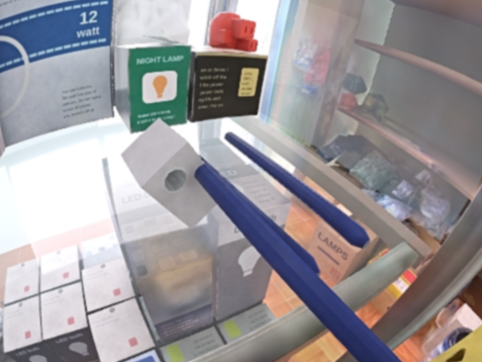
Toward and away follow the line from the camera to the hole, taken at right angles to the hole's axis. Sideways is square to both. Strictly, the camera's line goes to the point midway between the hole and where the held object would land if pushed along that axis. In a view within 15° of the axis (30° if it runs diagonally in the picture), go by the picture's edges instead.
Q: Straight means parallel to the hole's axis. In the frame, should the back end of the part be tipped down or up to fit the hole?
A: up
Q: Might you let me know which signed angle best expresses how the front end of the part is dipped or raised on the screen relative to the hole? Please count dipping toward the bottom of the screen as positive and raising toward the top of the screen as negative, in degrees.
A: -4°
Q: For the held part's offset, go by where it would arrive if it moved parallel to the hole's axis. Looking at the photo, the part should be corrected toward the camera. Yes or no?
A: Yes
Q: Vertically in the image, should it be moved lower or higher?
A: Lower
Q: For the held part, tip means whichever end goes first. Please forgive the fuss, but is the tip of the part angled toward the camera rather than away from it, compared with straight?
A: Yes
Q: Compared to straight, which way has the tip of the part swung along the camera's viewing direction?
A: Toward the camera
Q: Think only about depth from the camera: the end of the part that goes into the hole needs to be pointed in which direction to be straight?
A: Away from the camera
